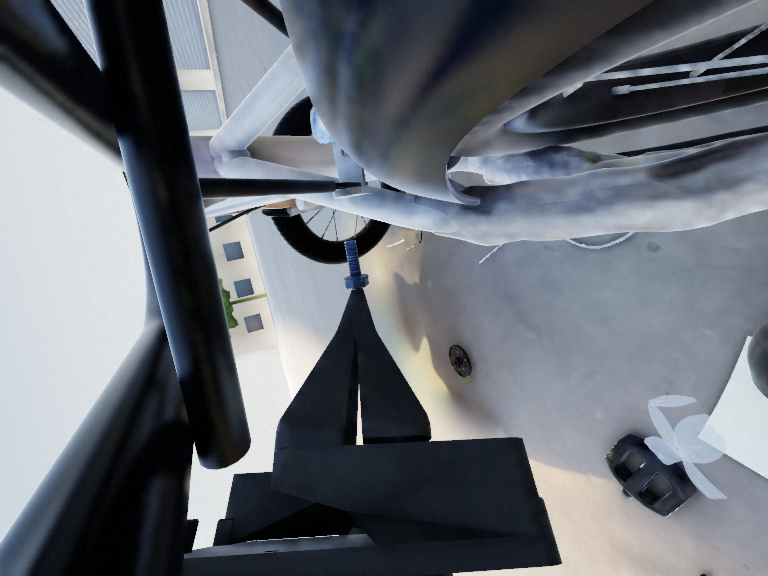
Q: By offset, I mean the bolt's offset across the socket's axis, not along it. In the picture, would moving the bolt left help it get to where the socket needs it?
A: No

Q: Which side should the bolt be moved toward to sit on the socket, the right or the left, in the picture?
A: right

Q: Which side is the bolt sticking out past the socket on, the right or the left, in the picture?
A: left
